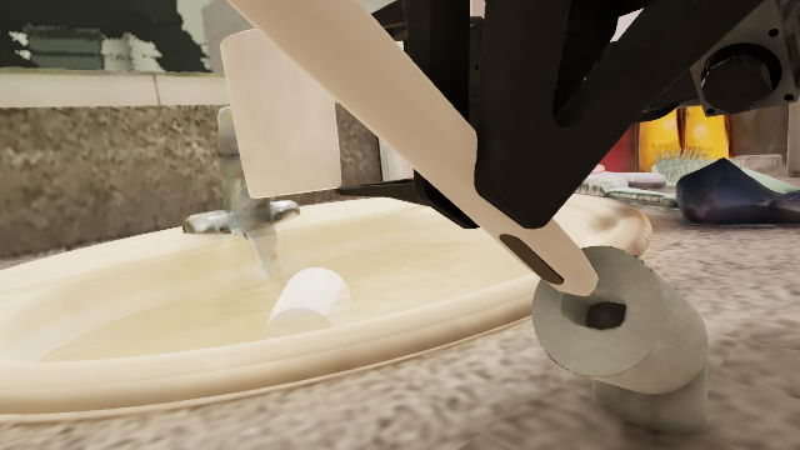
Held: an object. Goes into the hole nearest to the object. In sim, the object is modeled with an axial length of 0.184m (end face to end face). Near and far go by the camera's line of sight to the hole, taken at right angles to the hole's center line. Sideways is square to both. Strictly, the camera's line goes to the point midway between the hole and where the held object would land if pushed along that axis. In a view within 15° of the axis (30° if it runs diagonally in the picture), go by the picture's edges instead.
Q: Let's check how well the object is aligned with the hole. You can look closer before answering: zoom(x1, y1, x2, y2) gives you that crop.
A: zoom(500, 180, 670, 350)
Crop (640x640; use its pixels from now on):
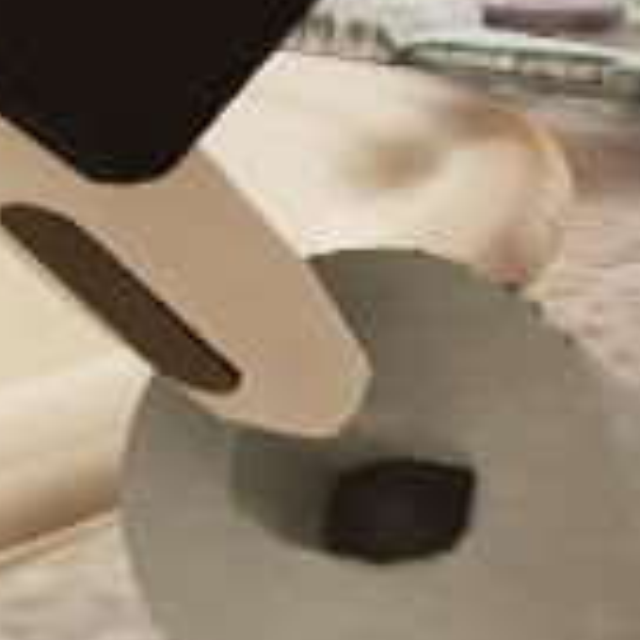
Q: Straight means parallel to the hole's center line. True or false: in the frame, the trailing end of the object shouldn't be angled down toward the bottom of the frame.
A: False
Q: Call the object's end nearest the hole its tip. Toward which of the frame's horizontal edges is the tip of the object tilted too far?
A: Toward the bottom edge
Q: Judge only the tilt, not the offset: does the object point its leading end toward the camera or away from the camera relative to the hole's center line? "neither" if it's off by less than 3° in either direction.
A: Toward
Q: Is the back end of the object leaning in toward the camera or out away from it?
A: away
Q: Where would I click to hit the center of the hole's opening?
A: (346, 482)
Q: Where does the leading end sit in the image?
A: (312, 410)
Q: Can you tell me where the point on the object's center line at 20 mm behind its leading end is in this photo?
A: (111, 213)
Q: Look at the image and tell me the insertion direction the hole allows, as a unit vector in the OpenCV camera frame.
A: [0.66, 0.33, 0.67]
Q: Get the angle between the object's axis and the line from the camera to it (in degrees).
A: 39°
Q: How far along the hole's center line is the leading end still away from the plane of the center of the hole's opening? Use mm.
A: 7.1 mm
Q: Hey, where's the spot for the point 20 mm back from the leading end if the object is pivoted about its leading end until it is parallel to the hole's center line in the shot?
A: (138, 305)
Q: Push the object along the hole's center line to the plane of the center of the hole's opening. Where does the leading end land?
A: (362, 440)
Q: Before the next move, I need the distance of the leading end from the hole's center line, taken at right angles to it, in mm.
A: 2.5 mm
